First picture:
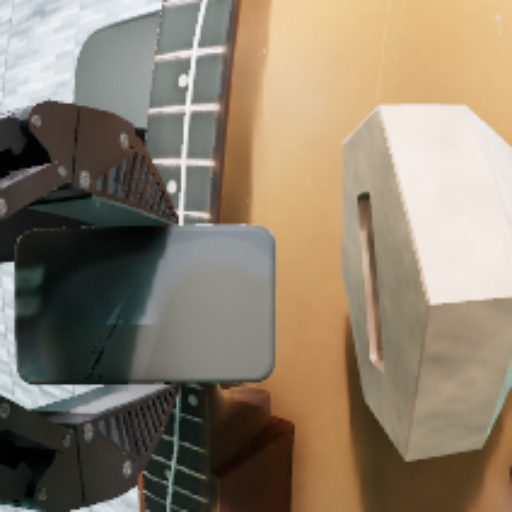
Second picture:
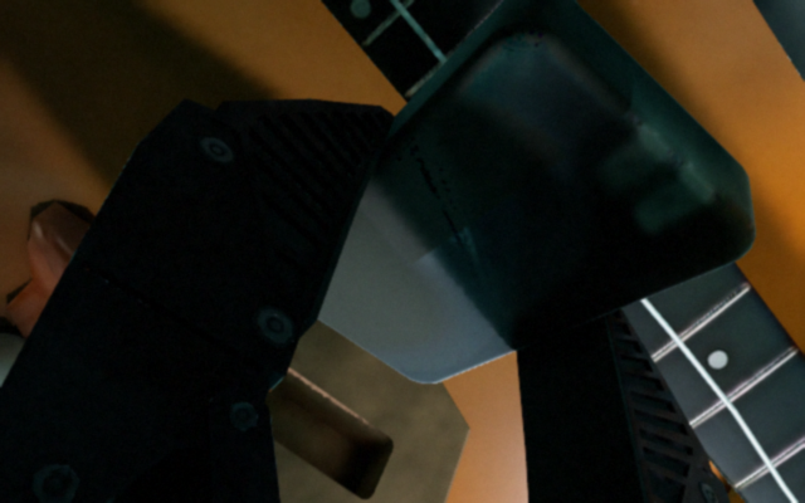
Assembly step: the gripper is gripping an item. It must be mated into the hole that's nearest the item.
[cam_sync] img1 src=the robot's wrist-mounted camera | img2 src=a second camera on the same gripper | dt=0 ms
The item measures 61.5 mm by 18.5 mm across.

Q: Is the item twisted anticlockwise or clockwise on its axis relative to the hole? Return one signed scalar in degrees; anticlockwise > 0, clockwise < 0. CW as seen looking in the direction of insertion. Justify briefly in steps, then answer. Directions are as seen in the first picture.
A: Across its leading end, its midline runs from (273, 372) to (274, 236)
Matched to the hole, that would run from (272, 370) to (275, 235)
So it's rolled about 7° anticlockwise
Answer: 7

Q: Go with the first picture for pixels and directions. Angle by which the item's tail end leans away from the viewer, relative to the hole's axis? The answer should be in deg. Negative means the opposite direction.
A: -4

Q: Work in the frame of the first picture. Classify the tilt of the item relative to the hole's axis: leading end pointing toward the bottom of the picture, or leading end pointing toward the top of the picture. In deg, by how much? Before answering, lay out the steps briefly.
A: Leading end at (273, 304)
50 mm back along its center line: (148, 304)
If it were straight, that would be at (151, 319)
The difference has a component of 15.2 px toward the top of the picture
At about 2.5 px/mm, that's 15.2 / 2.5 = 6.1 mm
Its tail end leans asin(6.1 / 50) = 7° that way, so its leading end points toward the bottom of the picture
Answer: 7 degrees down

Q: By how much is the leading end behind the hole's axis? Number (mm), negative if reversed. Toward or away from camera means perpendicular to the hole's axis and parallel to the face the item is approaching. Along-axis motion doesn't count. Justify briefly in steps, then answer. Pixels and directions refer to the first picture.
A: The first picture: leading end at (273, 304), hole at (370, 281)
The second picture: leading end at (353, 314), hole at (301, 415)
Let g be the gap along the axis, d the offset away from the first picture's camera, and s the offset downward in the first picture
s ≈ 4.6 mm
In the first picture it looks 39.0 mm out along the axis: 0.98 g + 0.21 d = 39.0
In the second picture it looks 30.2 mm out along the axis: 0.45 g + 0.83 d - 0.34 s = 30.2
Solving: g = 35.7 mm, d = 18.9 mm
Answer: 18.9
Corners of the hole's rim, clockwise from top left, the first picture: (356, 195), (369, 190), (384, 374), (370, 360)
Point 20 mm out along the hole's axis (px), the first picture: (317, 286)
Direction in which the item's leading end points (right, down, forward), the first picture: [0.98, -0.01, 0.21]
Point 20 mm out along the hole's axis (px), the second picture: (324, 393)
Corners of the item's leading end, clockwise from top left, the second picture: (290, 242), (431, 339), (415, 385), (263, 286)
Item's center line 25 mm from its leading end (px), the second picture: (399, 284)
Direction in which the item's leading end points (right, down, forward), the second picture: [-0.55, 0.41, 0.73]
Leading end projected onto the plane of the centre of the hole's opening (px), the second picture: (310, 361)
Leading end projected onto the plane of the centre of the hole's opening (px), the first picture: (362, 294)

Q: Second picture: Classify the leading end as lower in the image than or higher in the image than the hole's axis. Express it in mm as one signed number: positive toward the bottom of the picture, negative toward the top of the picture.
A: -19.3
